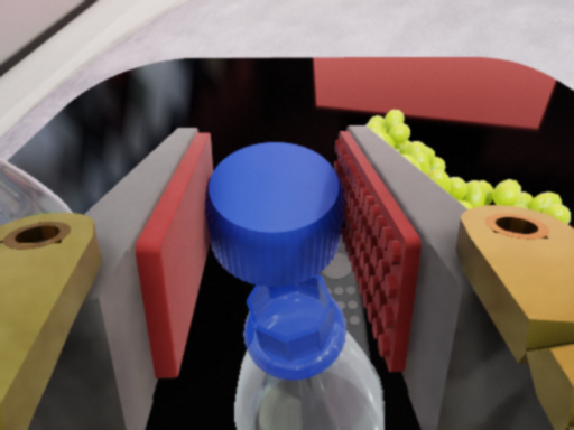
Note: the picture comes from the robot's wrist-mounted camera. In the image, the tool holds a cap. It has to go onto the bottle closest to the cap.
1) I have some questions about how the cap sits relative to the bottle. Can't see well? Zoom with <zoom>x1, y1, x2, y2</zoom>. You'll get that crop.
<zoom>130, 120, 410, 400</zoom>
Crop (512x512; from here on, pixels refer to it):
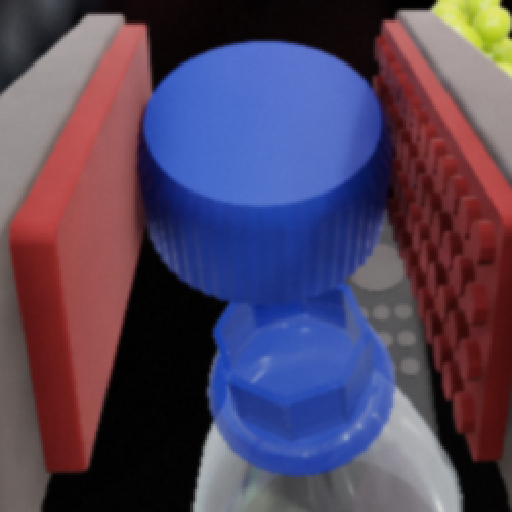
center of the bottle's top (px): (290, 331)
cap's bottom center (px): (265, 206)
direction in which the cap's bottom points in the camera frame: [0.00, 0.68, 0.74]
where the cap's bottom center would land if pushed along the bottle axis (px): (290, 332)
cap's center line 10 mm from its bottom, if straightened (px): (255, 153)

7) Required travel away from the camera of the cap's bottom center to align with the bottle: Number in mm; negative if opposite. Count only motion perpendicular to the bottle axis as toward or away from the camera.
0.2
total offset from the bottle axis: 0.2 mm
